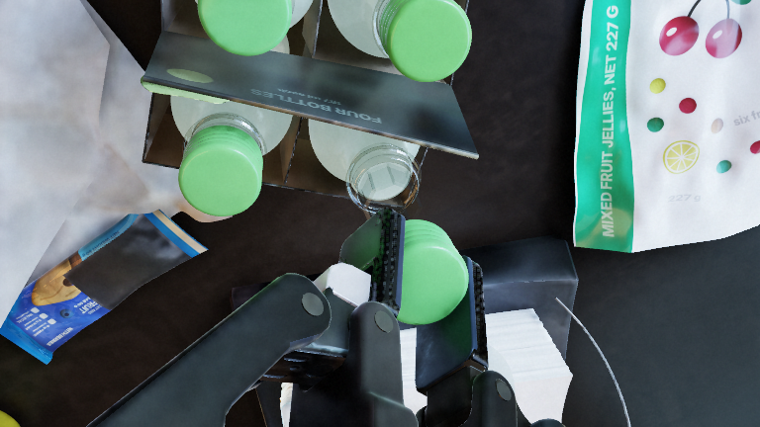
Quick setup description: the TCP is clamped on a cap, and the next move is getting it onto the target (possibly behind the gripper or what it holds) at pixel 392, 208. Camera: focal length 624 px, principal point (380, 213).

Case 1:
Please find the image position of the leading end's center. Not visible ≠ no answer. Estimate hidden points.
(410, 257)
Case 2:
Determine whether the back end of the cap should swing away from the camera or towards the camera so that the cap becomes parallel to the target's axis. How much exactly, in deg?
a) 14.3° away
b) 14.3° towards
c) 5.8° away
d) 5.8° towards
c
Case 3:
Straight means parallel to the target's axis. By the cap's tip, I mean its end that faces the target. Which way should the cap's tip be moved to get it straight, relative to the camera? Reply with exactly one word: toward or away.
toward
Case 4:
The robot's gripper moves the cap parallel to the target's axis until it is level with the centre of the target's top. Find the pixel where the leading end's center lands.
(393, 207)
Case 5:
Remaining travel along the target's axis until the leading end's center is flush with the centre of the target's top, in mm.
30.7 mm
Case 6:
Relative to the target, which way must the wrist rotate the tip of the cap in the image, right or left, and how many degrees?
Right, 4.2 degrees
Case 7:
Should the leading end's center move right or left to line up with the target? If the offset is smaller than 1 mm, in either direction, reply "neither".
neither
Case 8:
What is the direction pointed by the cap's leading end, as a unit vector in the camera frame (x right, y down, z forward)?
[-0.18, -0.38, 0.91]
